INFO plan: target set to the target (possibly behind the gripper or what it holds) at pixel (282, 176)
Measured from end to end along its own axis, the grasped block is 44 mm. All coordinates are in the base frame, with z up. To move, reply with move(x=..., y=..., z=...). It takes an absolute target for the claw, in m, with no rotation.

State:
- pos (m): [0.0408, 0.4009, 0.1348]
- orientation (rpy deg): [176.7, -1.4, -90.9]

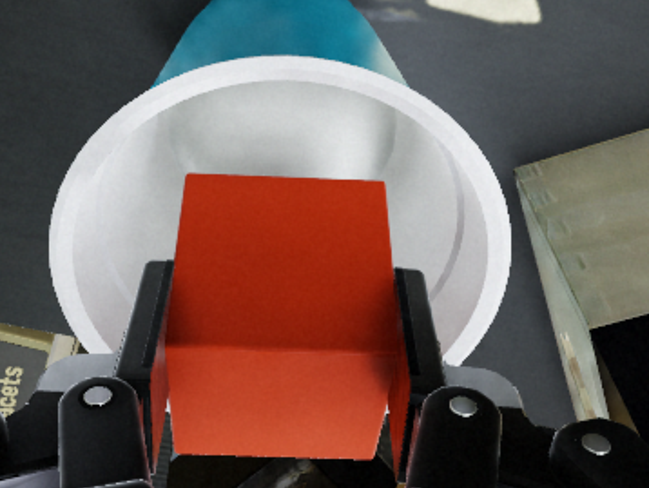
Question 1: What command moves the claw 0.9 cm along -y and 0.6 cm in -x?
move(x=0.0348, y=0.3919, z=0.1348)
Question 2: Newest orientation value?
[176.7, -1.4, -90.9]
